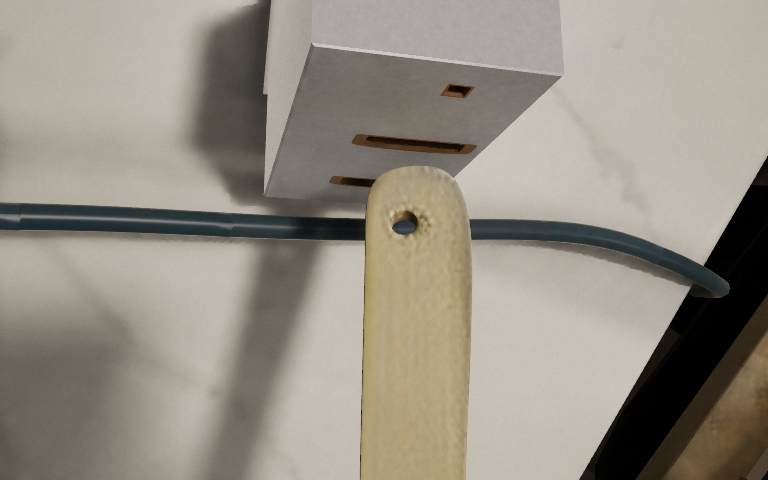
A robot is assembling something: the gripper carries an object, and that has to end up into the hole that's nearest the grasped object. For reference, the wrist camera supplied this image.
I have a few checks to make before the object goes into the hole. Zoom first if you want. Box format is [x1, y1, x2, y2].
[230, 40, 670, 480]
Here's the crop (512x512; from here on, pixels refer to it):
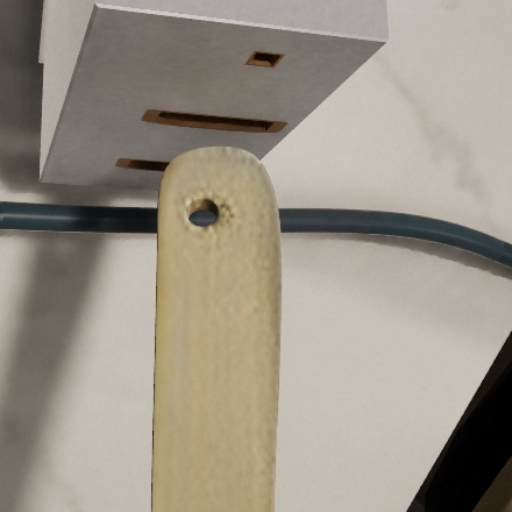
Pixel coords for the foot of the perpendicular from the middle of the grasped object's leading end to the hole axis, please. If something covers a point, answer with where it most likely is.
(214, 154)
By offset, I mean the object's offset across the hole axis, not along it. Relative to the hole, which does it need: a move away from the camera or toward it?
away
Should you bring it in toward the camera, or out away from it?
Out away from it
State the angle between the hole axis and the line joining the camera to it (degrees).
69
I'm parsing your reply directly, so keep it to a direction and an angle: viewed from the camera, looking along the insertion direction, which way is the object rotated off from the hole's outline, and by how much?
counterclockwise 16°
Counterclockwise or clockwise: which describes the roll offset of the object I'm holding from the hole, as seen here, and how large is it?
Counterclockwise, 16°.
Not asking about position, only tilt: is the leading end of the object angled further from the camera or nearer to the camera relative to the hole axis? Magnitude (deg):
12° further
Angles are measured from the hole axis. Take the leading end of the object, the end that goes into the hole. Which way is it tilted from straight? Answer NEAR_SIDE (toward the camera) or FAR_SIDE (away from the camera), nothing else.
FAR_SIDE
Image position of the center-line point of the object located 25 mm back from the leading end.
(217, 245)
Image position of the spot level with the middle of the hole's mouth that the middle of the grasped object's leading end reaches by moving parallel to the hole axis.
(216, 118)
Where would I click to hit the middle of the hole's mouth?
(214, 122)
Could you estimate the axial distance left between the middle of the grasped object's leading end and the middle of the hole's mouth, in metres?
0.0082
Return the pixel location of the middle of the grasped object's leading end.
(216, 151)
